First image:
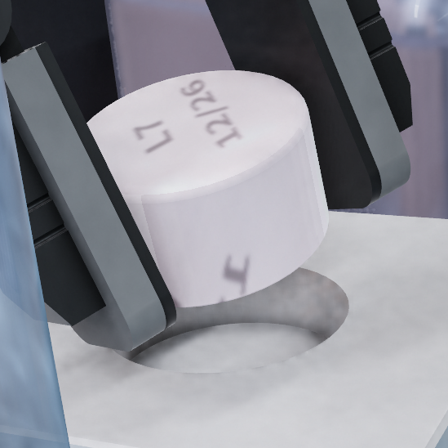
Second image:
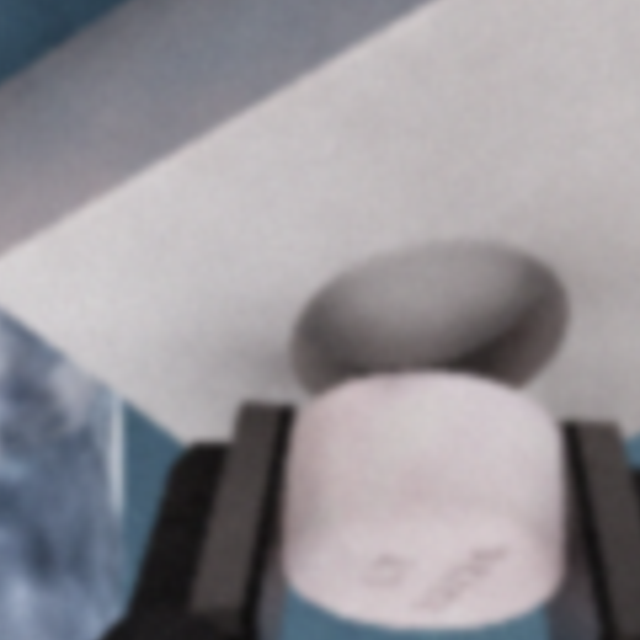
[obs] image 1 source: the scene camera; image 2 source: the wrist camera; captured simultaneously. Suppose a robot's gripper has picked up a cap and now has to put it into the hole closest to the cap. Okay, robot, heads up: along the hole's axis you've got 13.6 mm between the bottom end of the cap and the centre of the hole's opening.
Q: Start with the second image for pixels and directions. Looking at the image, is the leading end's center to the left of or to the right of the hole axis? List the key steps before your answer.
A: Leading end at (424,446), hole at (429,341)
Gap along the axis ≈ 13.6 mm
Pushed straight in, it lands at (406,359)
Its miss has a component of 25.7 px to the left
Scale that way ≈ 7.96 px/mm
Offset = 25.7 / 7.96 = 3.2 mm
Final answer: left

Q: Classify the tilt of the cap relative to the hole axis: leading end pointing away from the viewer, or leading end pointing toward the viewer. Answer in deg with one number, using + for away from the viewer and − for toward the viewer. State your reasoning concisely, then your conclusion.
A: If it were straight, the cap would be seen about 55° from end-on
It's seen about 59° from end-on
Its back end leans 59 - 55 = 4° away from the viewer, so its leading end points toward the viewer
Final answer: -4

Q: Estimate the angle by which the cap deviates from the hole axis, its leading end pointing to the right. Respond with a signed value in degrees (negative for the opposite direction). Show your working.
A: Leading end at (424,446)
10 mm back along its center line: (422,520)
If it were straight, that would be at (439,516)
The difference has a component of 16.8 px to the left
At about 8.7 px/mm, that's 16.8 / 8.7 = 1.9 mm
Its back end leans asin(1.9 / 10) = 11° that way, so its leading end points to the right
Final answer: 11

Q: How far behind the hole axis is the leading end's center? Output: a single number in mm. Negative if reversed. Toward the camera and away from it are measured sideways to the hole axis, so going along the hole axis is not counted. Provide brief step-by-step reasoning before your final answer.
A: The second image: leading end at (424,446), hole at (429,341)
The first image: leading end at (211,236), hole at (224,313)
Let g be the gap along the axis, d the offset away from the second image's camera, and s the offset to the right in the second image
s ≈ -3.2 mm
In the second image it looks 12.1 mm out along the axis: 0.77 g + 0.64 d + 0.01 s = 12.1
In the first image it looks 10.5 mm out along the axis: 0.9 g - 0.32 d + 0.29 s = 10.5
Solving: g = 13.6 mm, d = 2.6 mm
Final answer: 2.6

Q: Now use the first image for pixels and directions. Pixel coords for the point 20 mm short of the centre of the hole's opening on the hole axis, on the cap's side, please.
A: (209,181)

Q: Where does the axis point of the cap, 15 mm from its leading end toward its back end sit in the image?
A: (187,140)

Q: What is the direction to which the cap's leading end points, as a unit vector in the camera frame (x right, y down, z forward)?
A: [0.23, 0.78, 0.58]

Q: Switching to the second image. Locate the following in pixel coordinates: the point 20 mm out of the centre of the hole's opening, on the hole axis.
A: (458,472)

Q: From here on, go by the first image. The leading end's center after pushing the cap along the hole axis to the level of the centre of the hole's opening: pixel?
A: (221,326)

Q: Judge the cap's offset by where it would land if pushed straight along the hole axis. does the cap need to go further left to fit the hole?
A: no

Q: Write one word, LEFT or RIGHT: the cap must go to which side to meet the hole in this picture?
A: RIGHT
